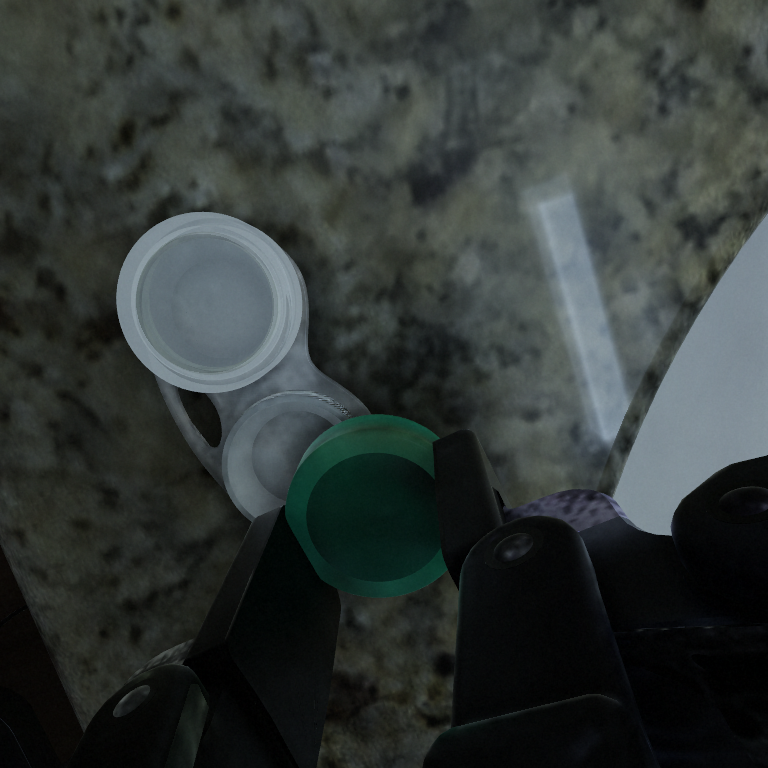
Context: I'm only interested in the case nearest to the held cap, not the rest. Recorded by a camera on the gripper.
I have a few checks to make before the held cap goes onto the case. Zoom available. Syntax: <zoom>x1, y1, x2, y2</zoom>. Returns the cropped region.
<zoom>120, 270, 590, 740</zoom>
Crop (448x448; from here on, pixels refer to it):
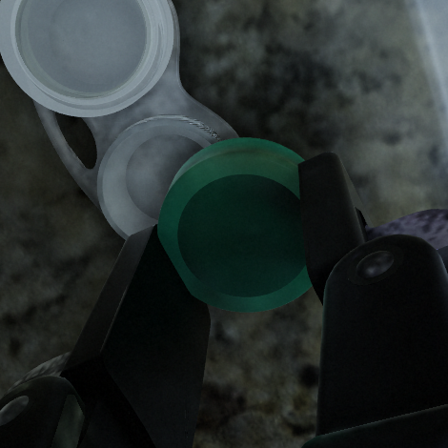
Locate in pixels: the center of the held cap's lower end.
(246, 214)
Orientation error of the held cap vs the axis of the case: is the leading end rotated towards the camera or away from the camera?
towards
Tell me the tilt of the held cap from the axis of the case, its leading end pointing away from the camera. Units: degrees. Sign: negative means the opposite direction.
-6
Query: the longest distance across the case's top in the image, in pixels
141
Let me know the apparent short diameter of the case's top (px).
133
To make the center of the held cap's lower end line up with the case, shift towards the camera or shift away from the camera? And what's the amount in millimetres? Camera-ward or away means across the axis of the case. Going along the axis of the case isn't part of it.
0.7 mm towards
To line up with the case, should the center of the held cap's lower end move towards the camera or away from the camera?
towards
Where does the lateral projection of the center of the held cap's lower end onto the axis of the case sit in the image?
(164, 192)
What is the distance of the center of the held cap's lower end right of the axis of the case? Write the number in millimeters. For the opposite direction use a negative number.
16.1
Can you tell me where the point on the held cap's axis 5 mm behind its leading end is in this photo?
(245, 226)
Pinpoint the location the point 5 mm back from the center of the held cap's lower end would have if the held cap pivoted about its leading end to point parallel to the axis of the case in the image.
(246, 224)
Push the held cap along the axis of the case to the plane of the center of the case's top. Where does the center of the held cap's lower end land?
(246, 210)
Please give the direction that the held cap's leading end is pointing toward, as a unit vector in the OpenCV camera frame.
[0.03, -0.26, 0.97]
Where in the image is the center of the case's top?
(166, 188)
